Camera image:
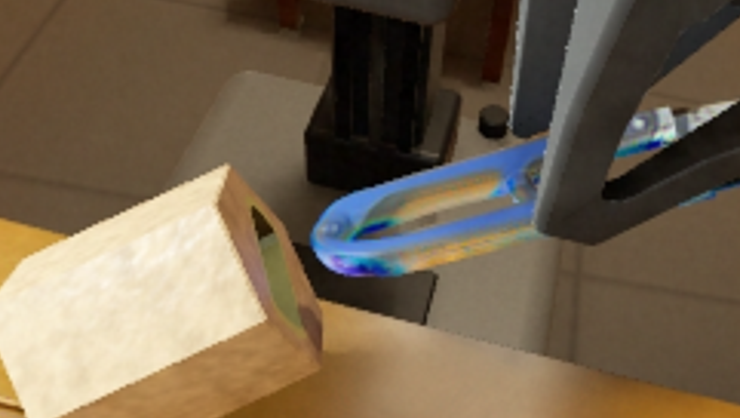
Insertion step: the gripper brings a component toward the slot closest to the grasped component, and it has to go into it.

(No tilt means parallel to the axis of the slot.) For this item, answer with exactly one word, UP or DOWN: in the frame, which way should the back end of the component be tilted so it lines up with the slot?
UP

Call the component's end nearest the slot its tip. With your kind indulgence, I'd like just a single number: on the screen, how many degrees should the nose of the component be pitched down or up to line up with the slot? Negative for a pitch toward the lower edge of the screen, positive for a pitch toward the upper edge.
-10.0°
